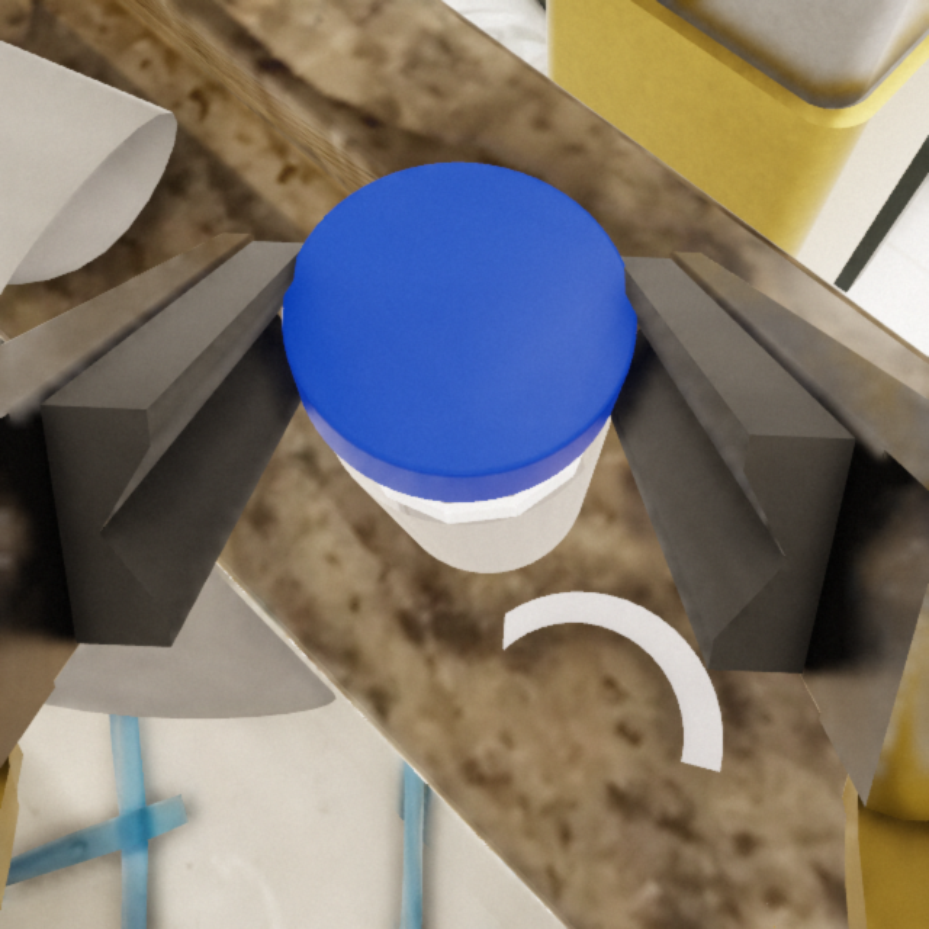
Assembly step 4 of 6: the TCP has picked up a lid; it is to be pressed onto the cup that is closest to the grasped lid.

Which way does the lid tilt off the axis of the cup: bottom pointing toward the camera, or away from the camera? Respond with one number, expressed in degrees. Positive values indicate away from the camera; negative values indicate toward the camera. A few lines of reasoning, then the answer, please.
If it were straight, the lid would be seen about 24° from end-on
It's seen about 27° from end-on
Its back end leans 27 - 24 = 3° away from the camera, so its bottom points toward the camera
Answer: -3

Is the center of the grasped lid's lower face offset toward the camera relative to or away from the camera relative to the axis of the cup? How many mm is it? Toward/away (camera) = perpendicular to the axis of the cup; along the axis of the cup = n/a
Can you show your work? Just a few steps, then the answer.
Bottom at (459, 344), cup at (467, 383)
Gap along the axis ≈ 10.4 mm
Pushed straight on, it lands at (465, 372)
Its miss has a component of 10.9 px away from the camera
Scale that way ≈ 6.27 px/mm
Offset = 10.9 / 6.27 = 1.7 mm
Answer: 1.7 mm away

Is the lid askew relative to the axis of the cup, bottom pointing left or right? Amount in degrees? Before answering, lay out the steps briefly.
Bottom at (459, 344)
10 mm back along its center line: (460, 308)
If it were straight, that would be at (451, 312)
The difference has a component of 9.1 px right
At about 7.85 px/mm, that's 9.1 / 7.85 = 1.2 mm
Its back end leans asin(1.2 / 10) = 7° that way, so its bottom points left
Answer: 7° left

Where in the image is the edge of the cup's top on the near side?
(496, 510)

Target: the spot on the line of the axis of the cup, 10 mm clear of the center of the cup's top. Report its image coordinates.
(461, 357)
